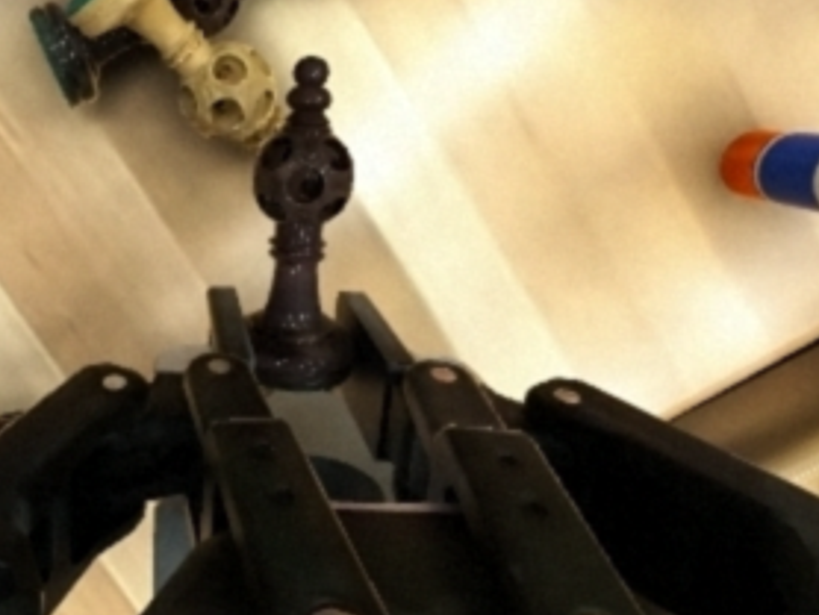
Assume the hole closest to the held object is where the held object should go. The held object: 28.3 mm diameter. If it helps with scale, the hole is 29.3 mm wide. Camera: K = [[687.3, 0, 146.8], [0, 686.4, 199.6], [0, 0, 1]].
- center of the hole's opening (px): (315, 489)
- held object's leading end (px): (289, 363)
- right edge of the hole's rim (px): (385, 499)
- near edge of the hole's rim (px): (315, 530)
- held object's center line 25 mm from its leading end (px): (295, 259)
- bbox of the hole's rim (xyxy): [249, 454, 384, 531]
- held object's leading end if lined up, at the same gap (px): (321, 378)
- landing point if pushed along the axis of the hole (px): (284, 470)
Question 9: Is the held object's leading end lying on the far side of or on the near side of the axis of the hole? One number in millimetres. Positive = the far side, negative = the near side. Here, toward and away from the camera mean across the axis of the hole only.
6.3
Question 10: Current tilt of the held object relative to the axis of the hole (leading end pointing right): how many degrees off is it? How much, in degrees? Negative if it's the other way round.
-1
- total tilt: 3°
